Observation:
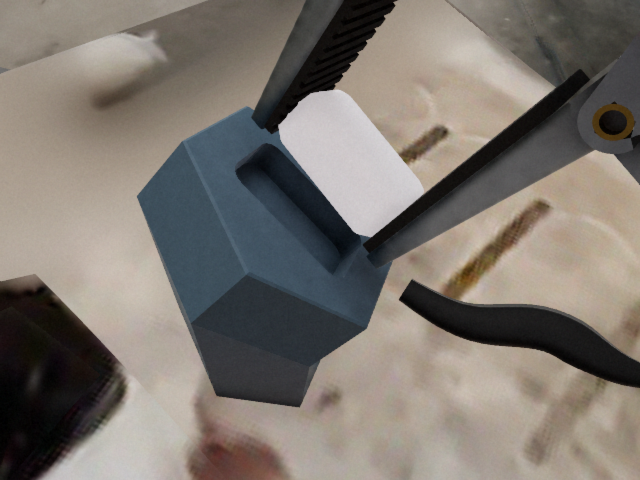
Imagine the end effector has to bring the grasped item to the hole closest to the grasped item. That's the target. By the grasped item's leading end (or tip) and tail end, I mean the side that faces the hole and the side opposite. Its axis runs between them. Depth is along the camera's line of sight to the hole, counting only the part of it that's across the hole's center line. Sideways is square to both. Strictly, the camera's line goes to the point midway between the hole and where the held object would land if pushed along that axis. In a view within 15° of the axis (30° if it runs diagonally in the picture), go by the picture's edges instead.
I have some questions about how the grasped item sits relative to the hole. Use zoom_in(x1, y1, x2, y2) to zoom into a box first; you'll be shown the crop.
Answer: zoom_in(100, 30, 380, 310)
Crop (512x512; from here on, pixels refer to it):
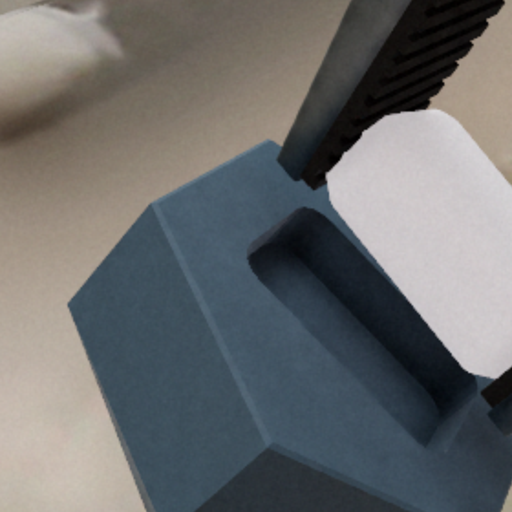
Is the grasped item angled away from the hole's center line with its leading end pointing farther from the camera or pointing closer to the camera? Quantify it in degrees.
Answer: 0°
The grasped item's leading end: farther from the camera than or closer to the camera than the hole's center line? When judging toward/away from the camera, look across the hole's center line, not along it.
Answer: Farther
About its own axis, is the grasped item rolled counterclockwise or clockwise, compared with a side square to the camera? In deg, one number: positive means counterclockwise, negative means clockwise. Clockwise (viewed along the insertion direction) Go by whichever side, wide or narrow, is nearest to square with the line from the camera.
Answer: -9
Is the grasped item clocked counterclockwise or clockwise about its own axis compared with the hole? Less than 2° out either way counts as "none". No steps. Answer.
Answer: Clockwise
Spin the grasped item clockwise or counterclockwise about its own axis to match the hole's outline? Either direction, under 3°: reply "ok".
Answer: Counterclockwise
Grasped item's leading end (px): (425, 273)
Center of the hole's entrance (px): (371, 324)
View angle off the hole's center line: 60°
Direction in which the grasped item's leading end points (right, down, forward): [-0.65, 0.56, 0.52]
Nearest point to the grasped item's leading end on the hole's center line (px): (420, 279)
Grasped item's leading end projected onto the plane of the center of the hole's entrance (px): (377, 317)
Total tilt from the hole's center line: 1°
